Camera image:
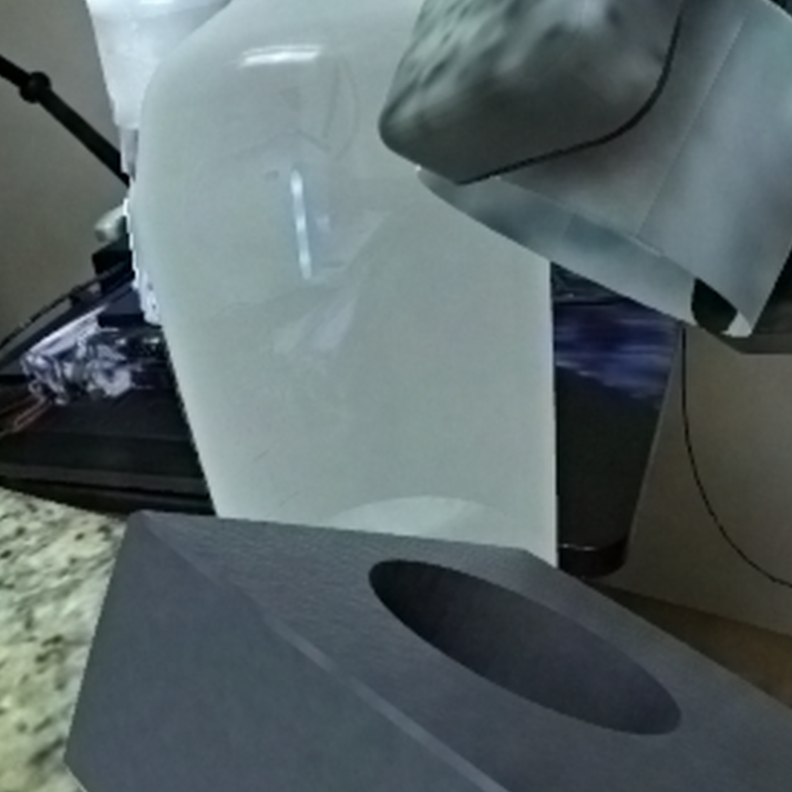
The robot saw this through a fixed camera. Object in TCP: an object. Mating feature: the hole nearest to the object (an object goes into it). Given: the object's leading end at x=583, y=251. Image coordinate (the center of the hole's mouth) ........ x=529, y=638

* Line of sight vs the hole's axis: 75.2°
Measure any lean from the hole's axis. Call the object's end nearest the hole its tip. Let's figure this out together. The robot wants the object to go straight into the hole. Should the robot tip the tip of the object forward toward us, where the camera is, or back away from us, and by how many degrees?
Forward toward us, 2.2 degrees.
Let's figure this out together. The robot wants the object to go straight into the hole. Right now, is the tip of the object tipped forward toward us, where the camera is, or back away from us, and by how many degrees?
Back away from us, 2.2 degrees.
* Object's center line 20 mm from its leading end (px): x=680, y=60
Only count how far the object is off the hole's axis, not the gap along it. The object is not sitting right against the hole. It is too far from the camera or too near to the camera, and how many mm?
Too near to the camera, by 6.7 mm.
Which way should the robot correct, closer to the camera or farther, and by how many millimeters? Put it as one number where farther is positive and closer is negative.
+6.7 mm
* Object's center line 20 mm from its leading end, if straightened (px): x=673, y=61
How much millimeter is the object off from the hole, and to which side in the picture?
10.3 mm to the left
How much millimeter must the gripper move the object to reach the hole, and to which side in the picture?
10.3 mm to the right
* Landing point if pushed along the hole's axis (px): x=419, y=608
